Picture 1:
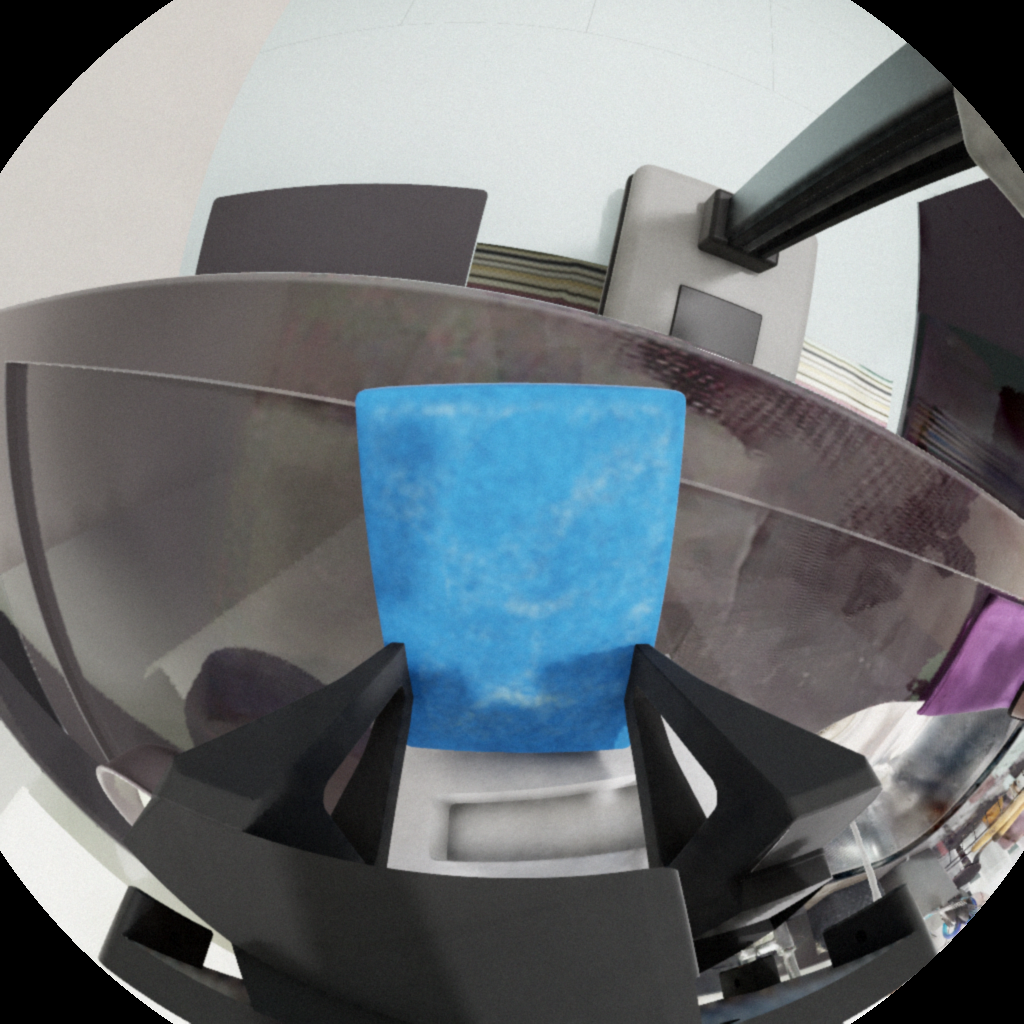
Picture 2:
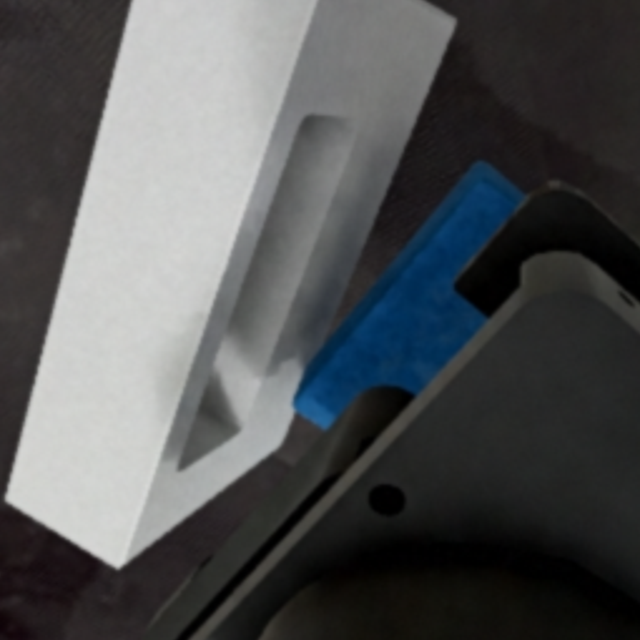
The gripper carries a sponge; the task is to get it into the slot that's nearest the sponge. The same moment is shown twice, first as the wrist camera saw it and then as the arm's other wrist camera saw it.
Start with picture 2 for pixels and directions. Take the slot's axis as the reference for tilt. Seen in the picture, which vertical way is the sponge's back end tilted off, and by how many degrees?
Down, 7°
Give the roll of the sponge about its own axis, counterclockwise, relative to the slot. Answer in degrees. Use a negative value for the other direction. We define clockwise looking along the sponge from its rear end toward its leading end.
1
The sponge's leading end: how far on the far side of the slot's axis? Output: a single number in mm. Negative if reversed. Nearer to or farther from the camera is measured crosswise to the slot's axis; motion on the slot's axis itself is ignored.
27
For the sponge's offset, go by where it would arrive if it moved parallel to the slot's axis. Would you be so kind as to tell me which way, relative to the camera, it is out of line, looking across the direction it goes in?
Away from the camera
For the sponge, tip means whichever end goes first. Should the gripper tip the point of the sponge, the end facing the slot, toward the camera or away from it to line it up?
Away from it
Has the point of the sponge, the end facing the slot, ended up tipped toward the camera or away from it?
Toward the camera
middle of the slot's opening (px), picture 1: (541, 823)
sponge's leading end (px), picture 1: (518, 732)
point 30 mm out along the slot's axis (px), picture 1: (517, 806)
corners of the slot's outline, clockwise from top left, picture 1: (433, 793), (656, 769), (668, 842), (428, 860)
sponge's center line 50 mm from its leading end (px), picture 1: (519, 607)
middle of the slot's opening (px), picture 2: (267, 300)
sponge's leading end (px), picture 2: (381, 284)
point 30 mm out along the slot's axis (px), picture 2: (395, 372)
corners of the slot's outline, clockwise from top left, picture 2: (303, 113), (363, 118), (242, 431), (173, 476)
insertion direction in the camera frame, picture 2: [-0.87, -0.48, 0.08]
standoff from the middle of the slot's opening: 12 mm
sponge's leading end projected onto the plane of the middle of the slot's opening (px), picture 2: (338, 260)
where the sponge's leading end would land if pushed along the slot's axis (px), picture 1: (526, 743)
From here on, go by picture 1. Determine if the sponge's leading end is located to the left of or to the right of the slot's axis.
left
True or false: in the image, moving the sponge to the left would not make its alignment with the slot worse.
False
